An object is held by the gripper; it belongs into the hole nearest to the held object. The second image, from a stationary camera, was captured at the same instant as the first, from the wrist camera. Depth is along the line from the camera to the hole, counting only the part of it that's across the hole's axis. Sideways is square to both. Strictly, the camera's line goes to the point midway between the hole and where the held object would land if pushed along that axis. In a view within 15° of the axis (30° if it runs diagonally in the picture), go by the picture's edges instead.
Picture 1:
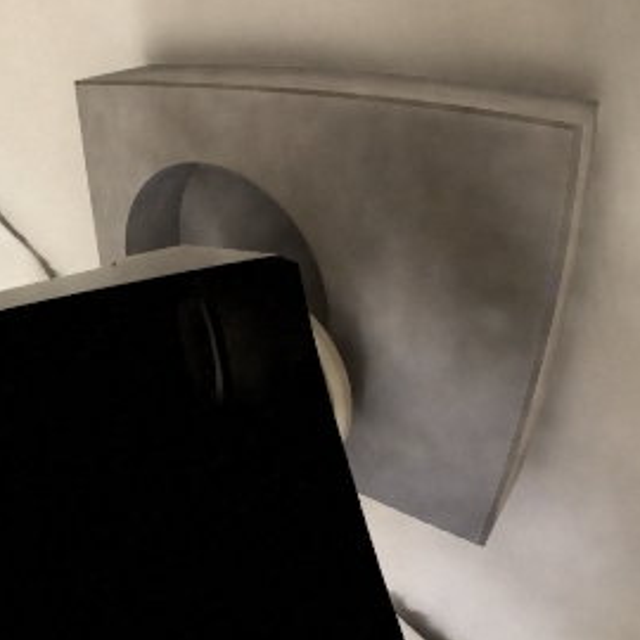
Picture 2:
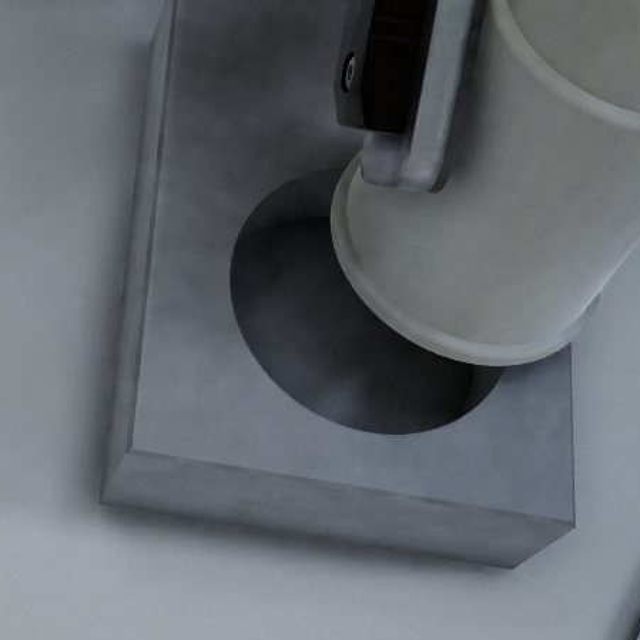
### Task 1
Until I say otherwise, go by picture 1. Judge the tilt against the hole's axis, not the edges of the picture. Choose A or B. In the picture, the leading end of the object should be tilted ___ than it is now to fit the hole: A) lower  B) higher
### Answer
A

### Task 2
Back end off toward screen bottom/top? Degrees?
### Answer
Toward screen bottom, 5°

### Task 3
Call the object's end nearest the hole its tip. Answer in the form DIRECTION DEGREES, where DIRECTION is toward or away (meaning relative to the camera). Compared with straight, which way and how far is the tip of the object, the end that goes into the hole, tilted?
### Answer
away 5
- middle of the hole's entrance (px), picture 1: (215, 289)
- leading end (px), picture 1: (235, 378)
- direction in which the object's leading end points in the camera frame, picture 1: [0.60, -0.41, 0.69]
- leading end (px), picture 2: (464, 246)
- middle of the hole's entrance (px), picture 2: (374, 296)
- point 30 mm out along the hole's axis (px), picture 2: (445, 202)
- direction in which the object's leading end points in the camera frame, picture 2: [-0.19, 0.49, 0.85]
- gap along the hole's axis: 5.9 mm
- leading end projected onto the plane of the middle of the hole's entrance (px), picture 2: (450, 263)
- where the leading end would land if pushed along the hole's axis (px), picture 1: (254, 362)
